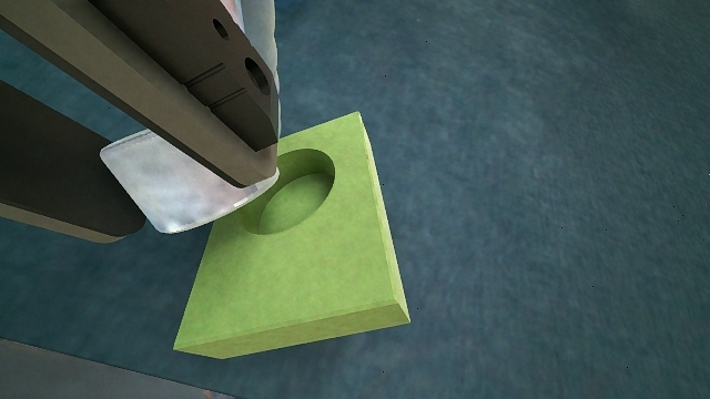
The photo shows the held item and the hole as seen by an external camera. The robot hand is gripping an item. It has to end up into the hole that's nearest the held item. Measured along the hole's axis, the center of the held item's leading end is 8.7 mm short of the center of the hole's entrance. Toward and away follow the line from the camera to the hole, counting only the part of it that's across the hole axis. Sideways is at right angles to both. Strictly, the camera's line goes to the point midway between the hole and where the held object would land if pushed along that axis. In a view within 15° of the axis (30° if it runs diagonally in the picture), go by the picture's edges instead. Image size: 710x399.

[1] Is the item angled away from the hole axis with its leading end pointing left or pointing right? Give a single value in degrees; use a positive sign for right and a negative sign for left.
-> -15

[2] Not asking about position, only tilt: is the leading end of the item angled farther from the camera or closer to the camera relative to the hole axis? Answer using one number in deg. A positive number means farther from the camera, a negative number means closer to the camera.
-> -20

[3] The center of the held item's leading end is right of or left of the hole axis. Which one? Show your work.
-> Leading end at (225, 199), hole at (284, 186)
Gap along the axis ≈ 8.7 mm
Pushed straight in, it lands at (244, 216)
Its miss has a component of 49.2 px left
Scale that way ≈ 3.36 px/mm
Offset = 49.2 / 3.36 = 14.6 mm
Answer: left
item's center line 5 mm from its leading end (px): (215, 183)
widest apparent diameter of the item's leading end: 134 px
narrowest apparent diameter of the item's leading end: 27 px
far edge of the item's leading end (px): (216, 191)
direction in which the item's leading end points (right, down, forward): [0.32, 0.86, 0.40]
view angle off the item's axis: 78°
